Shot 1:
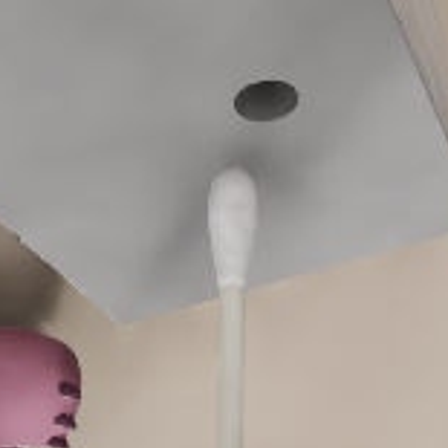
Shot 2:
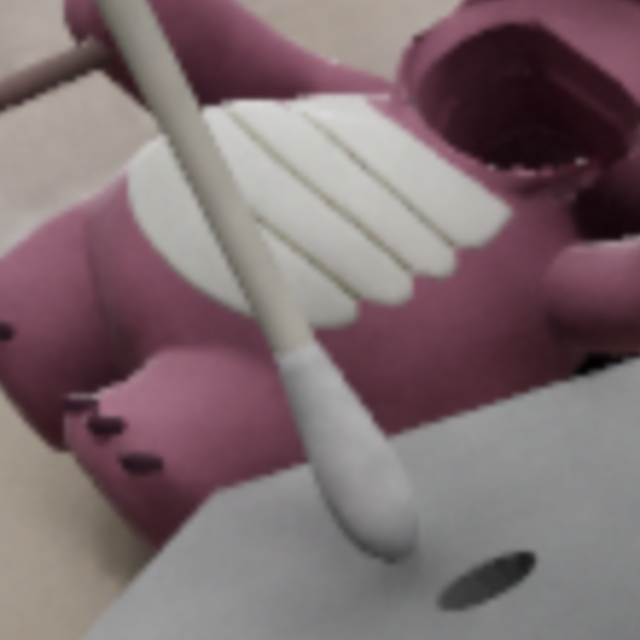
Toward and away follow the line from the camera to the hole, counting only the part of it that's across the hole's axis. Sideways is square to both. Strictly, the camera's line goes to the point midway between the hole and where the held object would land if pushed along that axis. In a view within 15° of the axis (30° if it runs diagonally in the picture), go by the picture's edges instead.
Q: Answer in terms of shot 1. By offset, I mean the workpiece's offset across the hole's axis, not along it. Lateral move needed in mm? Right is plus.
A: 4.0 mm
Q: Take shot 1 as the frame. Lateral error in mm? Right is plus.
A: -4.0 mm
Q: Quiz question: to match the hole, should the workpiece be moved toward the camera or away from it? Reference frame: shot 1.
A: Toward it
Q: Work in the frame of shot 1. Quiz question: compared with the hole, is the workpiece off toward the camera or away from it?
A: Away from it
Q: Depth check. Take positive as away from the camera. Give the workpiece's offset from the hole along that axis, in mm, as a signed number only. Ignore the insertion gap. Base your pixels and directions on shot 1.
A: +9.5
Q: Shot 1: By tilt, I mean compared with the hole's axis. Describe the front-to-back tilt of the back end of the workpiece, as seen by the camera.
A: Leaning away from the camera
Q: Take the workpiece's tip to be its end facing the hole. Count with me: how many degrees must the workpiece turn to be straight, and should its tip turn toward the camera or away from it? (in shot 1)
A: 2.4 degrees, away from the camera.
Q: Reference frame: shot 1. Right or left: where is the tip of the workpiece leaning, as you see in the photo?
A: right
